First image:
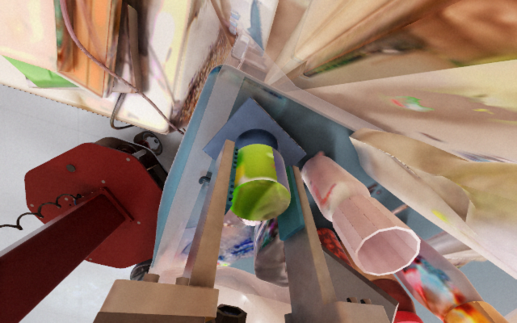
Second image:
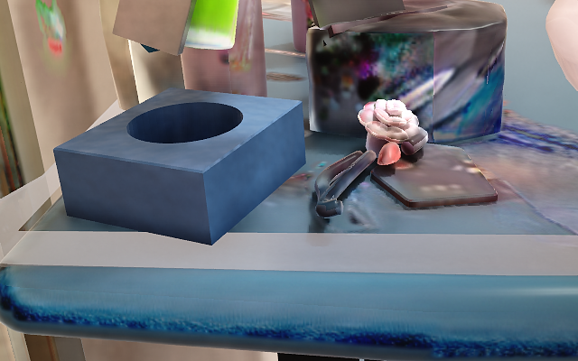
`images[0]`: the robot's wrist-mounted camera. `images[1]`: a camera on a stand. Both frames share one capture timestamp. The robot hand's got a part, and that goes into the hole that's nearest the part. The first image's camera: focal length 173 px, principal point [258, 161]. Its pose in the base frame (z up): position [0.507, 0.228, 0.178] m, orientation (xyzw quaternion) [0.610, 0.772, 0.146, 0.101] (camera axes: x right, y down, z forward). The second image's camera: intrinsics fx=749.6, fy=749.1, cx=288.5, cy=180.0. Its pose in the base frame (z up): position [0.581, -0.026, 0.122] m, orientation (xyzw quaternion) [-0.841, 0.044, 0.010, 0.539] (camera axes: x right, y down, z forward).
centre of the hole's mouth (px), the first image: [256, 152]
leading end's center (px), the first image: [256, 167]
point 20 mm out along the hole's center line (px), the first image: [256, 160]
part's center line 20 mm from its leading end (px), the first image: [258, 186]
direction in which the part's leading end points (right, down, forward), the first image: [-0.06, -0.59, 0.80]
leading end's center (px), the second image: [177, 37]
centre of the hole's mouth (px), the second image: [185, 121]
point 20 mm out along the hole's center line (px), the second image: [178, 69]
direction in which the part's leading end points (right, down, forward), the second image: [-0.19, 0.94, 0.30]
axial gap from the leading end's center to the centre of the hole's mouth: 31.9 mm
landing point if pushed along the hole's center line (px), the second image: [187, 121]
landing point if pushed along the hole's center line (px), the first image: [256, 153]
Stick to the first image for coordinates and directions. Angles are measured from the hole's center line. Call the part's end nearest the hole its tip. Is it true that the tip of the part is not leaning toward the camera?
No
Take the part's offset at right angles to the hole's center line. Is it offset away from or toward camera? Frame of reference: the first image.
Away
